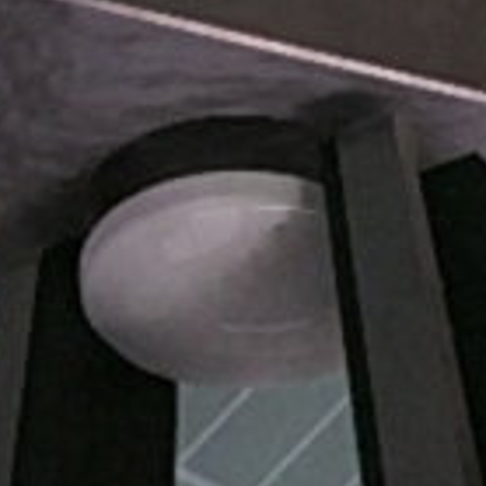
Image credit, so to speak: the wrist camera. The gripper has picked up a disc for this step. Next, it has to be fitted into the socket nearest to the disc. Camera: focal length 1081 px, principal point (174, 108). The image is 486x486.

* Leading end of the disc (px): (239, 234)
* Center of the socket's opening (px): (233, 211)
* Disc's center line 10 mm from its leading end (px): (240, 322)
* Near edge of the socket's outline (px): (229, 115)
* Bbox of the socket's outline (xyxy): [82, 114, 385, 289]
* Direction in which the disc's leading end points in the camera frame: [0.03, -0.70, 0.71]
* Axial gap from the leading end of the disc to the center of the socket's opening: 4.5 mm
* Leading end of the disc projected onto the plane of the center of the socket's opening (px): (237, 195)
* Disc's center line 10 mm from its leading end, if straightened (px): (243, 327)

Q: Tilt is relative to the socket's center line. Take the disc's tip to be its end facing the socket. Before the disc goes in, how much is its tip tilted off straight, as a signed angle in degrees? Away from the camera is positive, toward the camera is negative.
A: +5.5°

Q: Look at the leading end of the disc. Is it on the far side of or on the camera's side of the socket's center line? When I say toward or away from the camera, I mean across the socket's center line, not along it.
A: Camera's side
